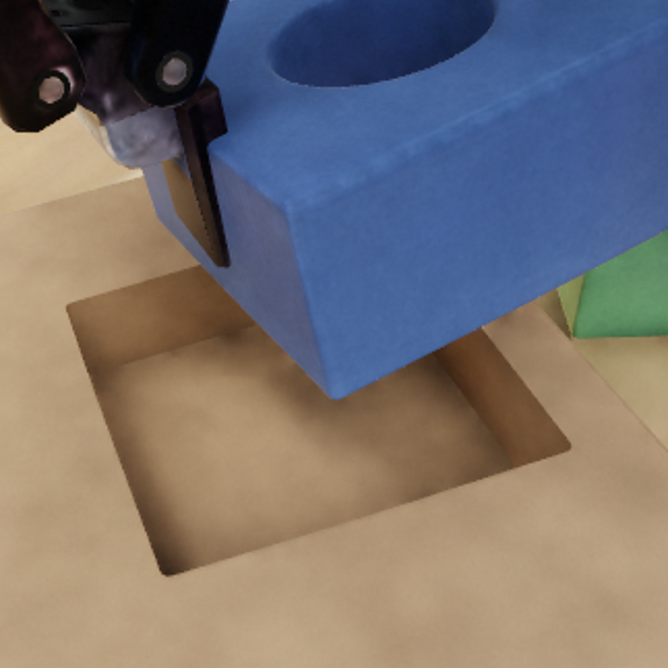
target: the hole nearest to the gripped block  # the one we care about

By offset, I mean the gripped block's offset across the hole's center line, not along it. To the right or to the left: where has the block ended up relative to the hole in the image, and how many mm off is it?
To the right, 21.2 mm
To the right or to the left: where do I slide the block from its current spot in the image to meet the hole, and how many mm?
To the left, 21.2 mm
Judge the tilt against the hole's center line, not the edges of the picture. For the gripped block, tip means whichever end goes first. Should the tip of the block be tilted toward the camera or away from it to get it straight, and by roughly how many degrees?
Away from the camera, 3°
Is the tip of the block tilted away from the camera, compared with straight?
No
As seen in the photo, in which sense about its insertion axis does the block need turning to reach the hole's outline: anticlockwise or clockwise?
clockwise
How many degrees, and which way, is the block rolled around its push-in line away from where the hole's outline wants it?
8° counterclockwise.
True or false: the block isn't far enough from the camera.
False
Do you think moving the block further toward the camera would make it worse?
No
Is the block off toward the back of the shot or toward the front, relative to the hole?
Toward the back
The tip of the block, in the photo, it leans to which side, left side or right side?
right
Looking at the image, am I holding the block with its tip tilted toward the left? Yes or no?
No
